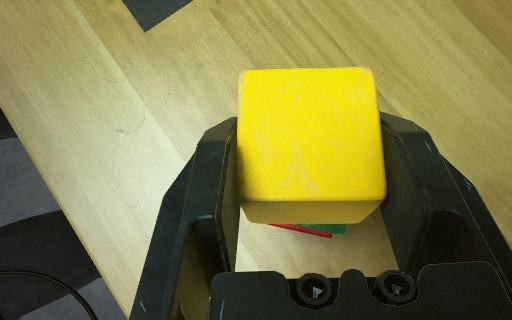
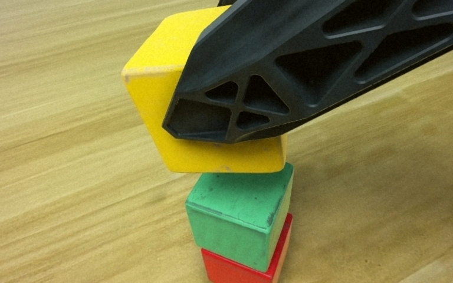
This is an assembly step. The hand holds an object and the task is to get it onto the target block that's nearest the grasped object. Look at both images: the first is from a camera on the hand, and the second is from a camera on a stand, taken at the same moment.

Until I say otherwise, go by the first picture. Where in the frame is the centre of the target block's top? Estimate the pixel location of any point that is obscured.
(310, 183)
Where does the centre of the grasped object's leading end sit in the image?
(301, 171)
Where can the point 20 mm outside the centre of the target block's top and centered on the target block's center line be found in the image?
(312, 178)
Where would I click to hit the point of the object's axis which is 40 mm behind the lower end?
(308, 129)
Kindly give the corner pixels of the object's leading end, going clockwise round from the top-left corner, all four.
(249, 123), (351, 121), (360, 224), (248, 224)
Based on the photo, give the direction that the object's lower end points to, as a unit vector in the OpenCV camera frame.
[0.07, 0.32, 0.95]
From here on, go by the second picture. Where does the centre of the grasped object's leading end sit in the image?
(233, 134)
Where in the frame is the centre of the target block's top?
(241, 182)
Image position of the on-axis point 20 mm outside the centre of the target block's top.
(240, 152)
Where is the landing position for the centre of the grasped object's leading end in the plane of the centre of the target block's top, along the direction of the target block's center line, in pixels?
(237, 190)
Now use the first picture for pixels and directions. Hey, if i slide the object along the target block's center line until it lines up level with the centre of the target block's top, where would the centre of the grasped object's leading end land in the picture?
(299, 181)
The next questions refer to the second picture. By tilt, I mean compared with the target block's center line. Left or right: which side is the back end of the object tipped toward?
Left
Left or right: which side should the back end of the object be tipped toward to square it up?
Right
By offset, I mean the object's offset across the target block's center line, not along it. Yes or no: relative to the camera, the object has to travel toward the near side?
No
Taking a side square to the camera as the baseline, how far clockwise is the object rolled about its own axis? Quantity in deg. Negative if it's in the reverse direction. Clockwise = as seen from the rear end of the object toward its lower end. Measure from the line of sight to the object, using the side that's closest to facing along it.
+19
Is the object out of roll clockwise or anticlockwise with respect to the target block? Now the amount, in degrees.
Anticlockwise, 13°
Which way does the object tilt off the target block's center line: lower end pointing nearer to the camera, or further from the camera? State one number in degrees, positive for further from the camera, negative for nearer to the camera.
-3
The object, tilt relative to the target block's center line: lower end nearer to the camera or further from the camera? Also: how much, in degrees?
Nearer, 3°
